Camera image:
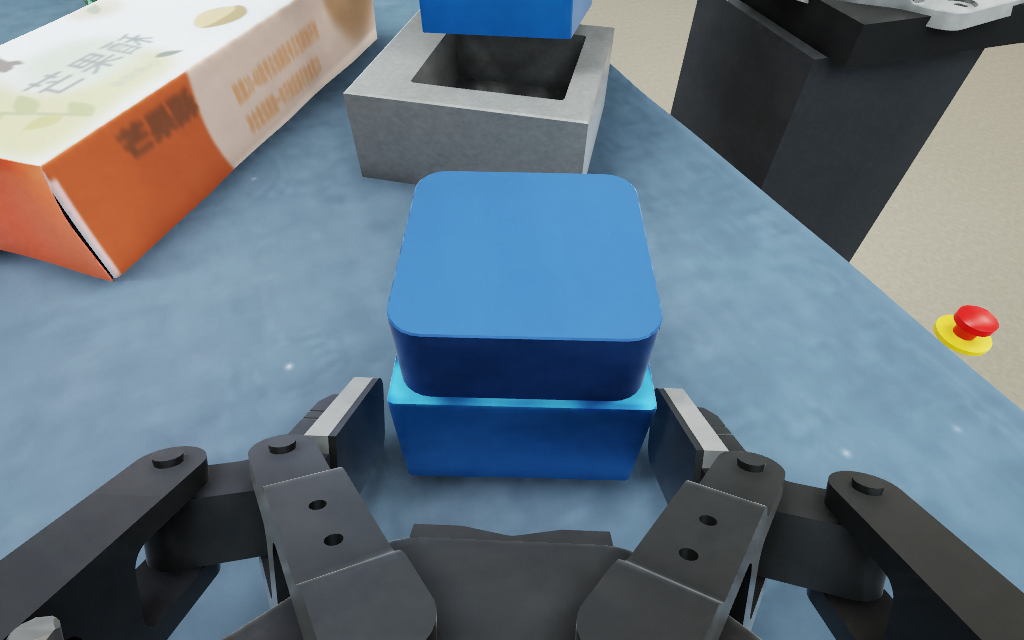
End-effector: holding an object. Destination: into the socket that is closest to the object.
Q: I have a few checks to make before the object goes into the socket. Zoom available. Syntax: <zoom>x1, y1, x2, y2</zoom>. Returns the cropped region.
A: <zoom>340, 0, 650, 310</zoom>
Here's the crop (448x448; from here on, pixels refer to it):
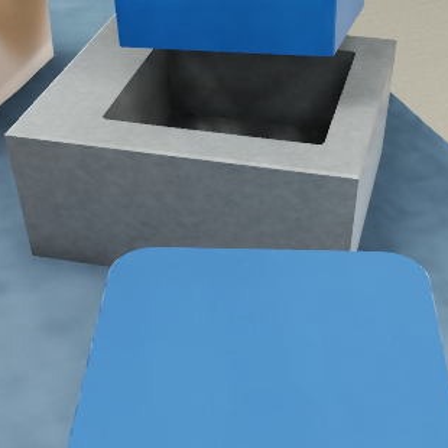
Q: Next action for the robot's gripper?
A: Tilt the object's top 7.4° toward the camera, pivoting on its bottom. Shift the object 0.004 m left and 0.021 m toward the camera. Then slide it straight in.
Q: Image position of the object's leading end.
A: (249, 24)
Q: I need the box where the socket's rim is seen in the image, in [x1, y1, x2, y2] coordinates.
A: [99, 32, 356, 145]
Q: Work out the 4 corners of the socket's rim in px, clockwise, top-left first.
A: (165, 32), (356, 51), (323, 145), (99, 118)
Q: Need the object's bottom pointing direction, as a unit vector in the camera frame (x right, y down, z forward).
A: [0.02, 0.75, 0.66]
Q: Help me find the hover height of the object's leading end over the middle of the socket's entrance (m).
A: 0.009 m
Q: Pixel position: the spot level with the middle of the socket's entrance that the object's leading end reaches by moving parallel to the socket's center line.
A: (248, 54)
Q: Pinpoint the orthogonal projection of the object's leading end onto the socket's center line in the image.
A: (236, 51)
